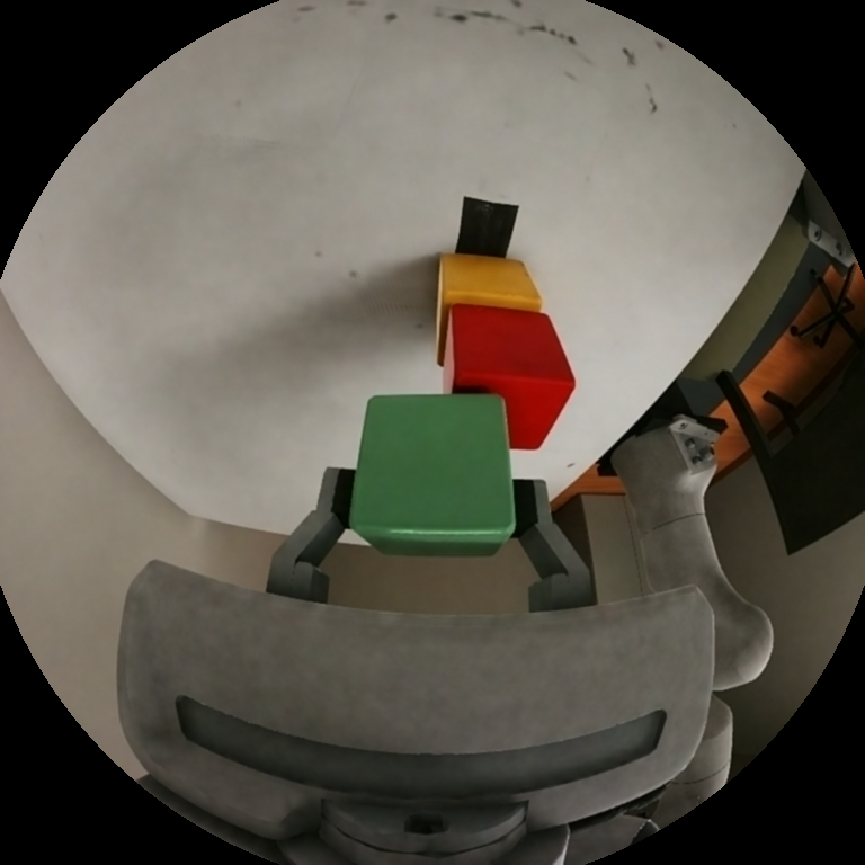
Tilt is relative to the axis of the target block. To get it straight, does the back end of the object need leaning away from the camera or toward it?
Toward the camera
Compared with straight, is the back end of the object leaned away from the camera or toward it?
Away from the camera
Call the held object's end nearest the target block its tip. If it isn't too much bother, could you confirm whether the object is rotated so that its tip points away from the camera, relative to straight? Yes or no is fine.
No
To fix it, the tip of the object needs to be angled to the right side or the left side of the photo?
It needs to be angled to the left side.
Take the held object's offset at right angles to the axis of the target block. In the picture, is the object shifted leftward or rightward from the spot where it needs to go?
It's shifted leftward.
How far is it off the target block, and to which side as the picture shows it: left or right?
27.2 mm to the left
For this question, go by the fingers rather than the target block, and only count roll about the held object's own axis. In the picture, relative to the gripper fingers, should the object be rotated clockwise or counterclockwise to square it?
It should be rotated clockwise.
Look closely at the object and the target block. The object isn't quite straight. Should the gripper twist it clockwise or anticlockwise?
clockwise
